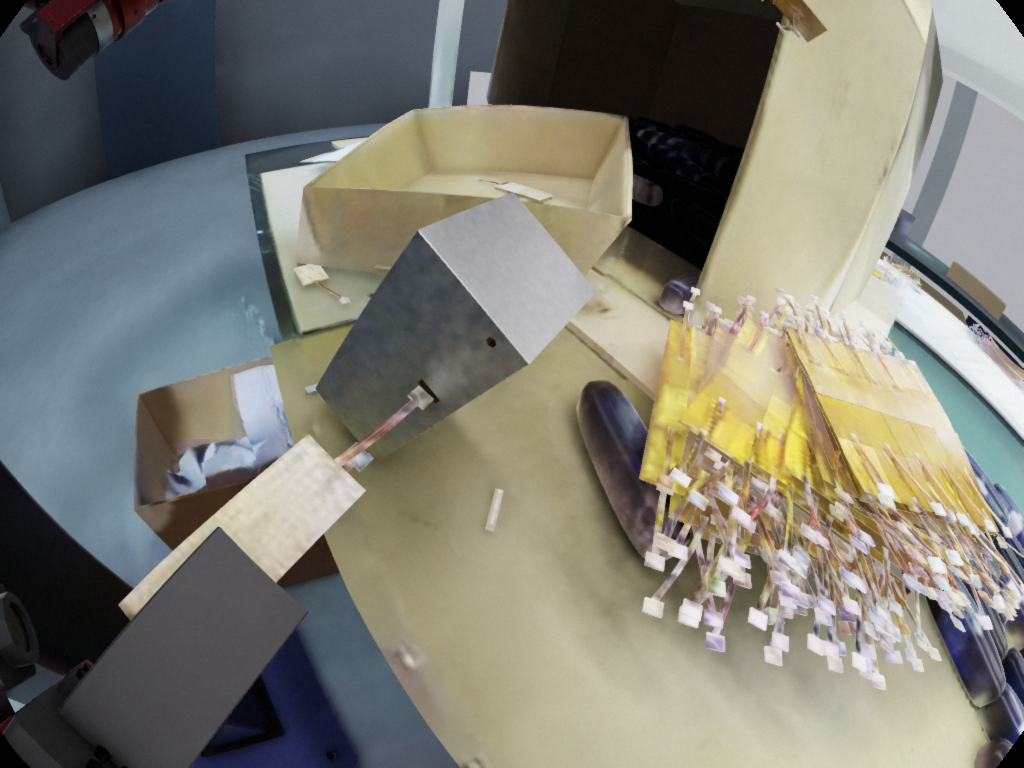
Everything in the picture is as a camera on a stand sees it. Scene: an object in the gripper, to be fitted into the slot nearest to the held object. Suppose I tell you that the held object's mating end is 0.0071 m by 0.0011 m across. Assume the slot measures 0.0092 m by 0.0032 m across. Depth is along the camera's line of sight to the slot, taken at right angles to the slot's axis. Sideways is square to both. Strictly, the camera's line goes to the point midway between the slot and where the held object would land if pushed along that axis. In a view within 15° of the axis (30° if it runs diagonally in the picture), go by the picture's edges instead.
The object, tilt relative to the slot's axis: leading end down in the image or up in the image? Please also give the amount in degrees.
1.2° down

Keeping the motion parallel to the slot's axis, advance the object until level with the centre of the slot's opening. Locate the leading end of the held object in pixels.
(428, 391)

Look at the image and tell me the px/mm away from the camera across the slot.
1.7

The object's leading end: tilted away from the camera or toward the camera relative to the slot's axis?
Away

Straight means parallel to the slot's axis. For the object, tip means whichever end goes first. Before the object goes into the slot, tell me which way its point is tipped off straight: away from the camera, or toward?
Away

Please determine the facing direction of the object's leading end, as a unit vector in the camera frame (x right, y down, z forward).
[0.46, -0.48, 0.75]

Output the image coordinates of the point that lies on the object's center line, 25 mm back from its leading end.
(378, 433)

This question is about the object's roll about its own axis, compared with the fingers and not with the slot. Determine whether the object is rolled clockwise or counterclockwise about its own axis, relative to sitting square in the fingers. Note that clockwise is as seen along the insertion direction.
Counterclockwise

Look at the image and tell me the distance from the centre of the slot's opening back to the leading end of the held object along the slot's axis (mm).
1.1

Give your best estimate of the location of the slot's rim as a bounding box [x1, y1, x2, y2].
[418, 379, 439, 403]

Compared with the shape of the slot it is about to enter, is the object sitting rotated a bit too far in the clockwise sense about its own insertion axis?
No

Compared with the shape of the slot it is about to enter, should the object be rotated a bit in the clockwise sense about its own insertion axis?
Yes

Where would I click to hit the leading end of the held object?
(426, 392)

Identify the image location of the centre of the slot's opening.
(428, 391)
